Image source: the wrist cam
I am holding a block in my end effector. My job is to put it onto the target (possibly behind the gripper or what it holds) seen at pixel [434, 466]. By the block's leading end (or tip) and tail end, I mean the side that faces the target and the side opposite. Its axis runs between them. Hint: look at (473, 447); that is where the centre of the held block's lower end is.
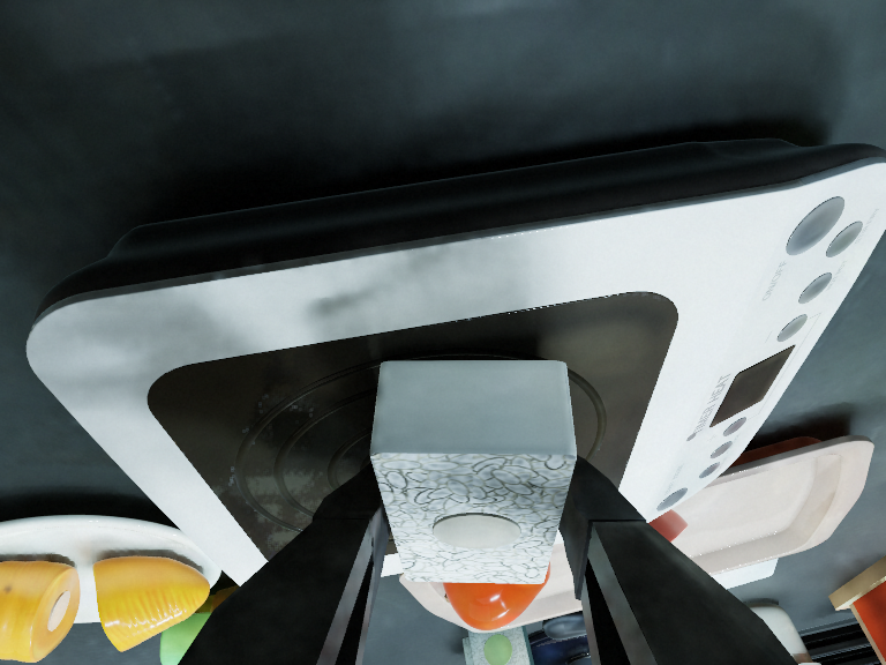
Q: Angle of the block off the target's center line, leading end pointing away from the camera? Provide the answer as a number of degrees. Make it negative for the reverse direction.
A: 0
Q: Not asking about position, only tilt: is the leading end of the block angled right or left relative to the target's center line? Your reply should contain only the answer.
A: right
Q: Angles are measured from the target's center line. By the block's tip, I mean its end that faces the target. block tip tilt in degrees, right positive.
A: 11
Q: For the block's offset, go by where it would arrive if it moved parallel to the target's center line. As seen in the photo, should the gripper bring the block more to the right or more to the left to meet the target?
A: It should bring it more to the left.
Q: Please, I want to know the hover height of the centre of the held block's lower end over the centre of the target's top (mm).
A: 6
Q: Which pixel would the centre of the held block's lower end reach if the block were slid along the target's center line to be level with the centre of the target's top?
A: (469, 427)
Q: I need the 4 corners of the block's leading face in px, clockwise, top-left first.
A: (379, 359), (567, 359), (538, 509), (410, 507)
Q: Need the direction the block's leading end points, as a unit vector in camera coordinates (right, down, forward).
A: [0.03, -0.77, 0.63]
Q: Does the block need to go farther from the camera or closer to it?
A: Farther from the camera, by 16 mm.
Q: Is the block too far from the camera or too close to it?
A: Too close to the camera, by 16 mm.
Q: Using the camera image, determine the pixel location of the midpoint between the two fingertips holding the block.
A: (473, 460)
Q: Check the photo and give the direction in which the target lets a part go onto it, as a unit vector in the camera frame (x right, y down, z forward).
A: [-0.16, -0.75, 0.64]
